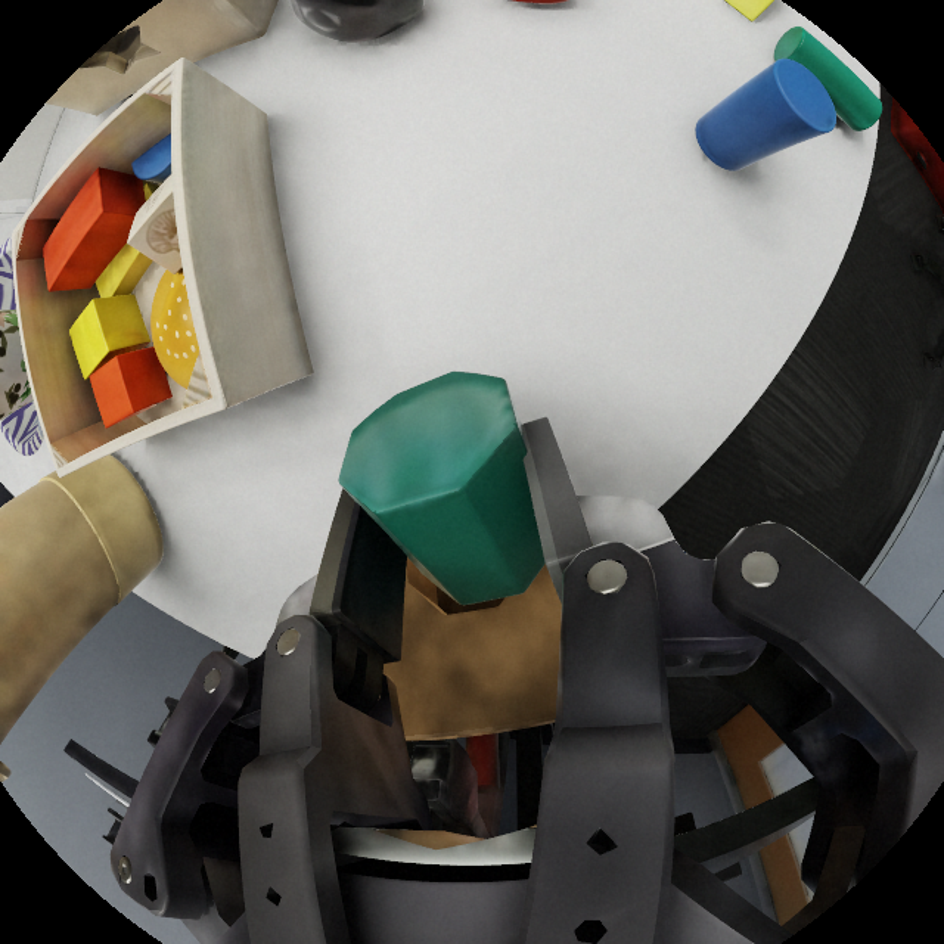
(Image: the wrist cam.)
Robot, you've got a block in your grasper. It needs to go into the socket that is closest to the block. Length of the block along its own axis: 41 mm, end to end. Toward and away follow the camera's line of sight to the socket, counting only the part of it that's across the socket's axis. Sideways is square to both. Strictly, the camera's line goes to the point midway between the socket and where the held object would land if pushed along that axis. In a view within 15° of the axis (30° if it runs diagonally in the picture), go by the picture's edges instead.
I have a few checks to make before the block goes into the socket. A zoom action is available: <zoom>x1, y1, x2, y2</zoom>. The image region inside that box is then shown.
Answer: <zoom>280, 350, 680, 750</zoom>
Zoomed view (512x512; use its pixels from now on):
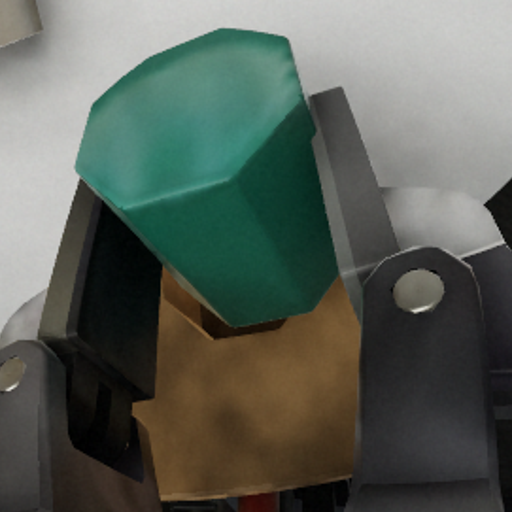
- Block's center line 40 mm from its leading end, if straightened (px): [184, 123]
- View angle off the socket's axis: 32°
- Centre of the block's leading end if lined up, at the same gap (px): [214, 235]

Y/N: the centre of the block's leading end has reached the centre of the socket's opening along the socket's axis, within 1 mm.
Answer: No

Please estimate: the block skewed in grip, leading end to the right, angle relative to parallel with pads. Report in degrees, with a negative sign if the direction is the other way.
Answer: 1
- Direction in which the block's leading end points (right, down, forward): [0.35, 0.66, 0.66]

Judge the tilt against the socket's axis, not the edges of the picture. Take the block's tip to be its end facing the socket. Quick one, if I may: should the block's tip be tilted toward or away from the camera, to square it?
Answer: Away

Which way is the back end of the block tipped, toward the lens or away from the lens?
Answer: Away from the lens

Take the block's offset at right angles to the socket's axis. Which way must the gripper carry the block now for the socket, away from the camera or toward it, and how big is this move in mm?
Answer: Away from the camera, 9 mm.
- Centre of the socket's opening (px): [232, 258]
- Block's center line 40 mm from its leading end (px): [176, 105]
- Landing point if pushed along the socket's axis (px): [276, 266]
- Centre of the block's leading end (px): [261, 243]
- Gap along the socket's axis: 12 mm
